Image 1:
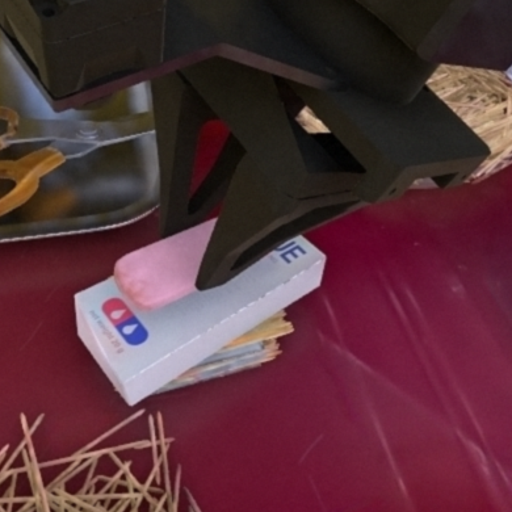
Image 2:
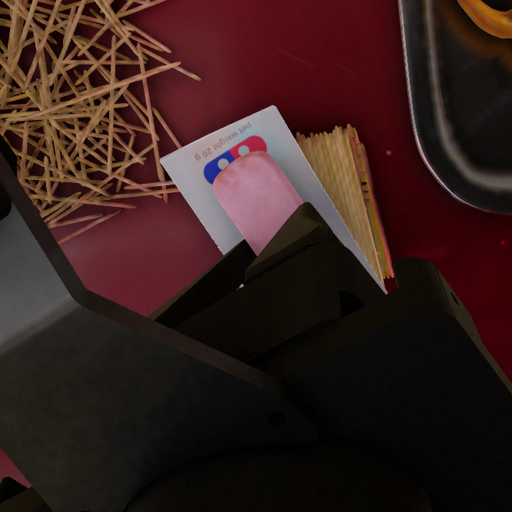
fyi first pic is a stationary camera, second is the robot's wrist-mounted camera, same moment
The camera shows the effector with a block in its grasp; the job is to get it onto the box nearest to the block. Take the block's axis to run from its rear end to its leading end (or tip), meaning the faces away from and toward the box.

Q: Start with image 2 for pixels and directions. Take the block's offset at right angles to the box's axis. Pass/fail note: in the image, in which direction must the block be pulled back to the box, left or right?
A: Left
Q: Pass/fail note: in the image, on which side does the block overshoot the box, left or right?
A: Right
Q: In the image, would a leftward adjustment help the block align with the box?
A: Yes
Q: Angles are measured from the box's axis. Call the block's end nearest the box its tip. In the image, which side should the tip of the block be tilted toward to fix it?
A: Left
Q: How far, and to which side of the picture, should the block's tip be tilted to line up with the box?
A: 7.2° to the left
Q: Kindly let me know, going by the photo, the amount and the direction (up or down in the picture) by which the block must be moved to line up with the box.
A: Down, 2.2 mm
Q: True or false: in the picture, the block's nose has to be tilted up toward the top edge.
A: False
